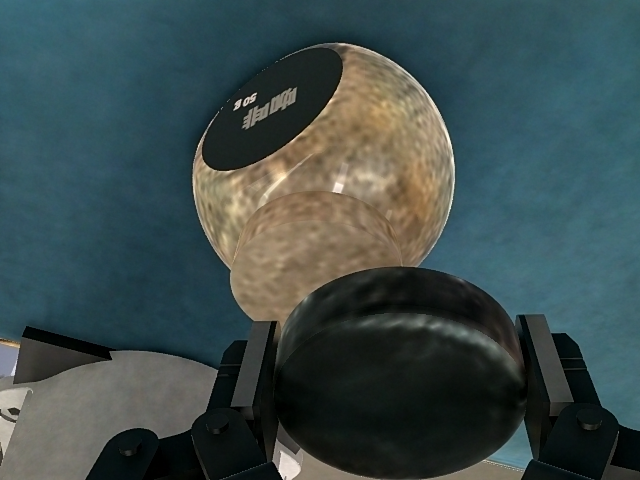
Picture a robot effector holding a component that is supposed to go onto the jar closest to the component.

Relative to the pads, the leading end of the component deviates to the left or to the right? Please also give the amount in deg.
0 degrees
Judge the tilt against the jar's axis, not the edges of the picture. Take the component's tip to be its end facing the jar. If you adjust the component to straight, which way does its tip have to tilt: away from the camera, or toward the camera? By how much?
Toward the camera, 6 degrees
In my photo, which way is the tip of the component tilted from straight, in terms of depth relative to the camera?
Away from the camera
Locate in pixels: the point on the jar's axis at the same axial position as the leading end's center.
(311, 373)
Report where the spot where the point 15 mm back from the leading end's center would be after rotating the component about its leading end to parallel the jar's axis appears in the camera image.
(399, 405)
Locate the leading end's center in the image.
(397, 358)
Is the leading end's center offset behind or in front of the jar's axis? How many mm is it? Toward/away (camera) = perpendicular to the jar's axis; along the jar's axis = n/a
in front, 7 mm
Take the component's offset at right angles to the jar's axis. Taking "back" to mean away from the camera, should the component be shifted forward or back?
back
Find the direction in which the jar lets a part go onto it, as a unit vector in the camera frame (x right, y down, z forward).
[0.04, -0.68, 0.73]
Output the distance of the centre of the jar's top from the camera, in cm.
23.3 cm
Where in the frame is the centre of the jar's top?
(317, 285)
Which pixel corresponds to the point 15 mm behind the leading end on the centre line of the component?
(398, 401)
